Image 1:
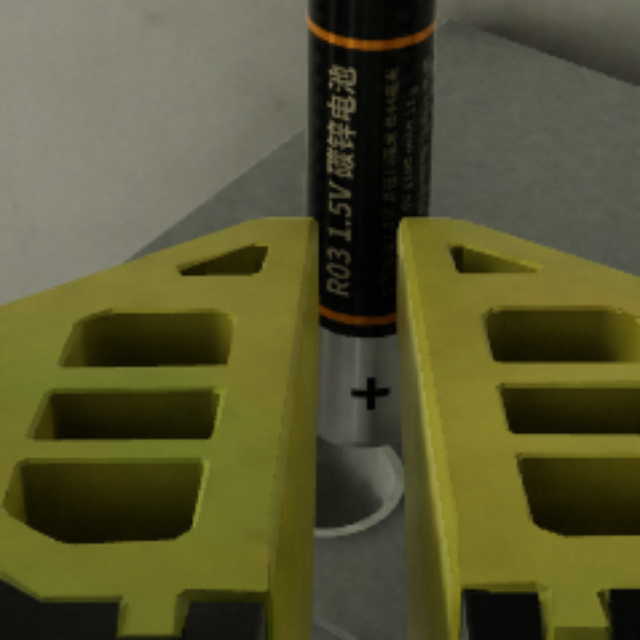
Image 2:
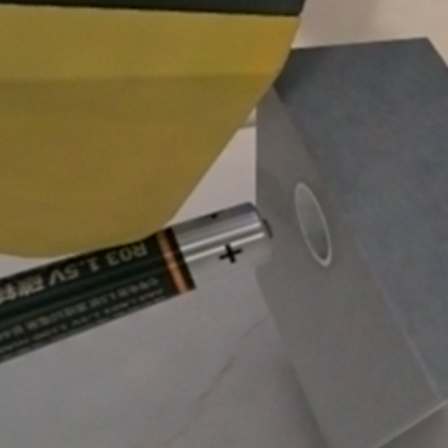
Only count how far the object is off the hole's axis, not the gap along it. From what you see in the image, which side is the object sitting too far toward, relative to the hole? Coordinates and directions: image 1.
The right
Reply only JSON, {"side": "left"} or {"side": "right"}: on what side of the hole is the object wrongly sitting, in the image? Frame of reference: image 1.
{"side": "right"}
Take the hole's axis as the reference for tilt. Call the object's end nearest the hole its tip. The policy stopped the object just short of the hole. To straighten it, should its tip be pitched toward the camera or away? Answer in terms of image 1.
Its tip should be pitched away from the camera.
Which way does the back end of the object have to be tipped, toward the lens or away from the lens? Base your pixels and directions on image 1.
Toward the lens
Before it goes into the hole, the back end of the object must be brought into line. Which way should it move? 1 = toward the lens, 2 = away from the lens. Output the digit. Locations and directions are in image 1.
1
